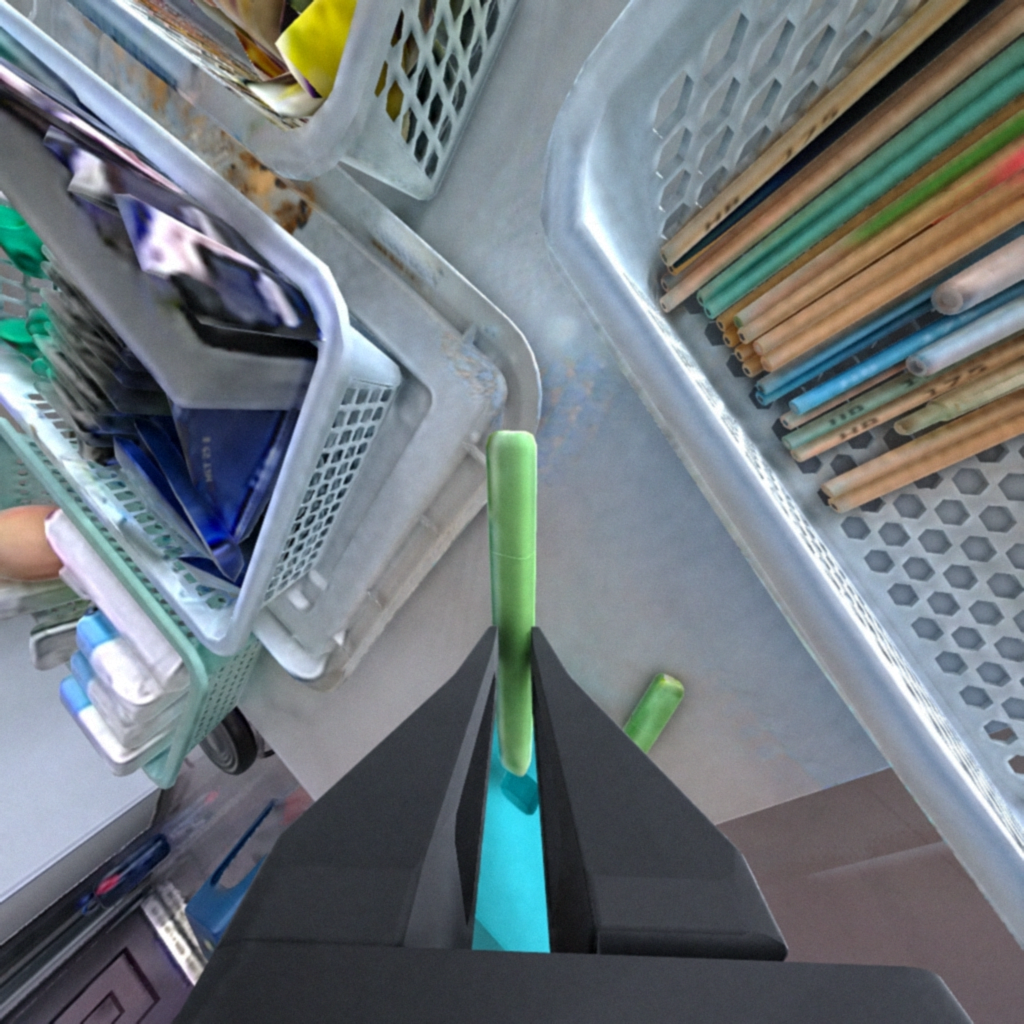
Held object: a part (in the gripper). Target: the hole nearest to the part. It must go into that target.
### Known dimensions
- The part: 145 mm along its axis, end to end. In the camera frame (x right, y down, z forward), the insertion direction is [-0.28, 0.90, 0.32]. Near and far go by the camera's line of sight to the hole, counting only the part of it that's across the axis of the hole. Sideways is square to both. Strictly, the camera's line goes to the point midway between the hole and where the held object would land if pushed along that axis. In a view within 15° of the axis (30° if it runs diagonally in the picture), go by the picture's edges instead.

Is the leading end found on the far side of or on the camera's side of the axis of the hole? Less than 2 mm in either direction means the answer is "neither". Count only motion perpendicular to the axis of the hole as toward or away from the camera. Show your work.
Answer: Leading end at (514, 764), hole at (520, 789)
Gap along the axis ≈ 17.9 mm
Pushed straight in, it lands at (503, 788)
Its miss has a component of 10.9 px towards the camera
Scale that way ≈ 2.27 px/mm
Offset = 10.9 / 2.27 = 4.8 mm
Answer: camera's side

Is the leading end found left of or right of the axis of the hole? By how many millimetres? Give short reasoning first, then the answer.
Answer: Leading end at (514, 764), hole at (520, 789)
Gap along the axis ≈ 17.9 mm
Pushed straight in, it lands at (503, 788)
Its miss has a component of 16.3 px left
Scale that way ≈ 2.36 px/mm
Offset = 16.3 / 2.36 = 6.9 mm
Answer: left, 6.9 mm

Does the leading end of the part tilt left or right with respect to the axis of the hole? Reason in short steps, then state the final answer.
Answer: Leading end at (514, 764)
50 mm back along its center line: (513, 680)
If it were straight, that would be at (550, 683)
The difference has a component of 34.4 px left
At about 2.66 px/mm, that's 34.4 / 2.66 = 12.9 mm
Its rear end leans asin(12.9 / 50) = 15° that way, so its leading end points right
Answer: right

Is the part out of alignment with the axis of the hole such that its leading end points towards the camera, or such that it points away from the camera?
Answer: away
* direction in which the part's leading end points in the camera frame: [0.01, 0.94, 0.34]
